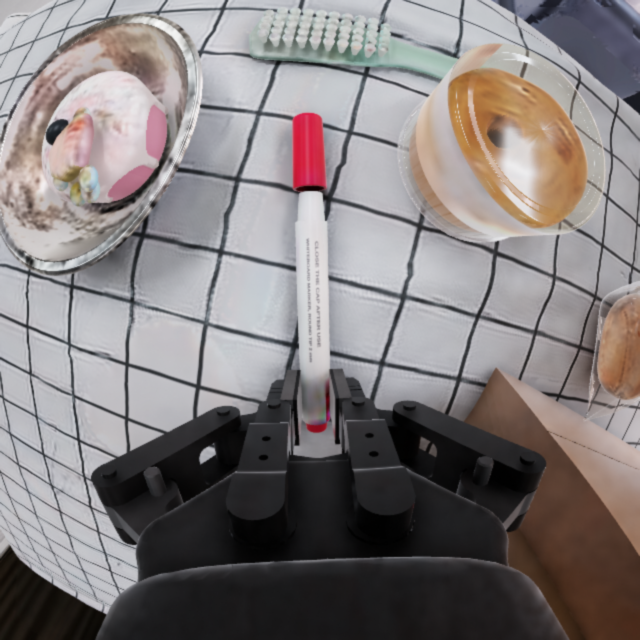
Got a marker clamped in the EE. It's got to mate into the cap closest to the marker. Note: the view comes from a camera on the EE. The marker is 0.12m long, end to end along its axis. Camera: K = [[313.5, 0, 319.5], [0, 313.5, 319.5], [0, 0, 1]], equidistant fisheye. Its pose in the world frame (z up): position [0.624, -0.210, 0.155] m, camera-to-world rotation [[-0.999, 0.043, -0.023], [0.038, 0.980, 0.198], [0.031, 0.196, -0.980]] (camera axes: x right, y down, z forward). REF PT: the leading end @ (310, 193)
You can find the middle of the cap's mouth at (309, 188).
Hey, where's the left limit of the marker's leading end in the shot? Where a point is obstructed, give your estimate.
(298, 193)

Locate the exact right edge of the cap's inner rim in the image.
(324, 188)

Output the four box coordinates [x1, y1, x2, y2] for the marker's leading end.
[298, 190, 322, 195]

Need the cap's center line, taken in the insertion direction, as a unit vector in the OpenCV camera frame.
[-0.04, -0.98, -0.20]

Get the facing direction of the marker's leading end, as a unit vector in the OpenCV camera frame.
[-0.02, -0.98, -0.18]

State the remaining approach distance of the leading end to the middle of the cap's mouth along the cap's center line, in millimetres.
1.9 mm

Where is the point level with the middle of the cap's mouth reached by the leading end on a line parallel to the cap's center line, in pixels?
(310, 189)

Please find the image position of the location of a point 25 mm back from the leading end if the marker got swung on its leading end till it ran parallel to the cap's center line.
(312, 245)

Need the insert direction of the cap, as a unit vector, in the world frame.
[0.00, -1.00, 0.00]

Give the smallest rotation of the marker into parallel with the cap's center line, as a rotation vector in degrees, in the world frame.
[-1, 0, 1]

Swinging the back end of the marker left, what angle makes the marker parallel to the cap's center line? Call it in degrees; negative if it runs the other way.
-1

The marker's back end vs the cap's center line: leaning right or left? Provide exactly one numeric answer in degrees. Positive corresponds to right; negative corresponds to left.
-1

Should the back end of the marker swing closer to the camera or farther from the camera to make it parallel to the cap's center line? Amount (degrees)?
1 degree farther

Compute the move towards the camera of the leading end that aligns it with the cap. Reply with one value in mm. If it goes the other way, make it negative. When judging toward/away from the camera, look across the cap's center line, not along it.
1.6

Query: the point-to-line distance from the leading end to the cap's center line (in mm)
1.6
